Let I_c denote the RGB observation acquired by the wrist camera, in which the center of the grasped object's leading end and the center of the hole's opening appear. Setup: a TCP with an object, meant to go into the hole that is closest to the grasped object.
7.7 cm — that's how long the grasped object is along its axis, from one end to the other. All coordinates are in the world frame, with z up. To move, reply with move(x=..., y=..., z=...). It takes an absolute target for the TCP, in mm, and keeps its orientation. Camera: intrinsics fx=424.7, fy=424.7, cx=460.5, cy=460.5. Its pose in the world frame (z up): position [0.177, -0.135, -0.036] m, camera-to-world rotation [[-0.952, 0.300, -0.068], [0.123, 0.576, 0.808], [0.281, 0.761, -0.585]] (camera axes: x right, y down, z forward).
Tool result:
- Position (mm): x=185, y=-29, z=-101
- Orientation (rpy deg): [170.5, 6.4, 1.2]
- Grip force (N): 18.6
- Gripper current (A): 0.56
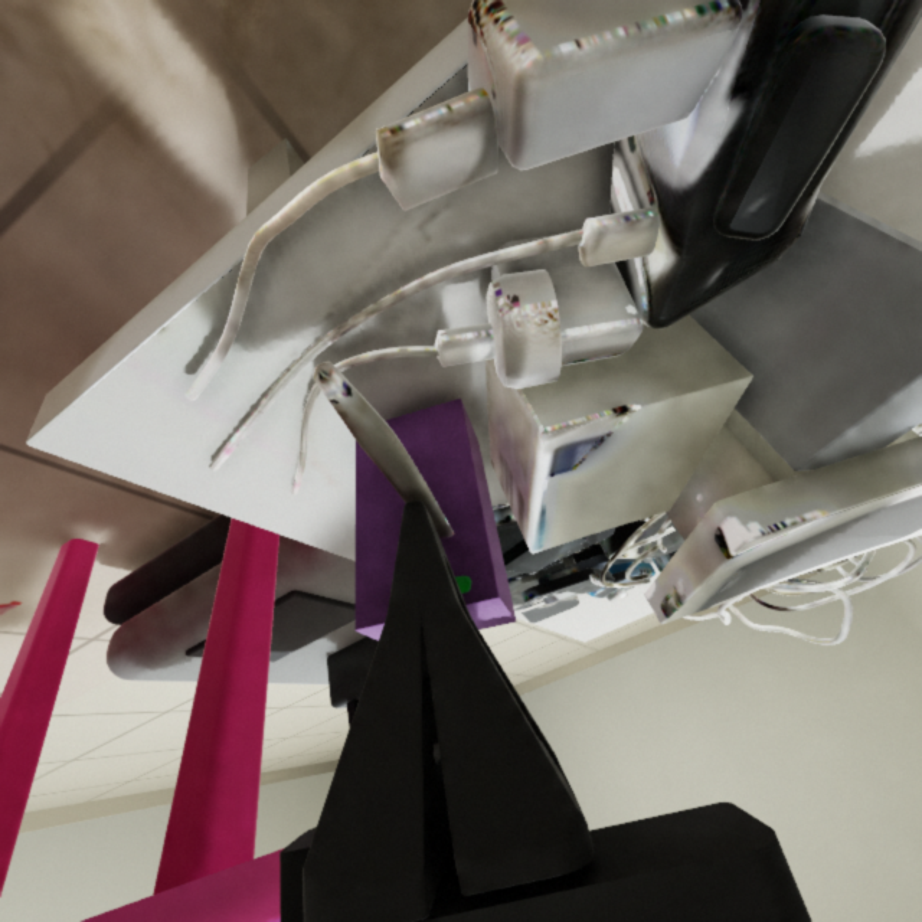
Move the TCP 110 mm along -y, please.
move(x=185, y=-139, z=-101)
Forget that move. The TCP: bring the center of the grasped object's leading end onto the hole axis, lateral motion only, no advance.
move(x=186, y=-29, z=-84)
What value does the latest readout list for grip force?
18.6 N
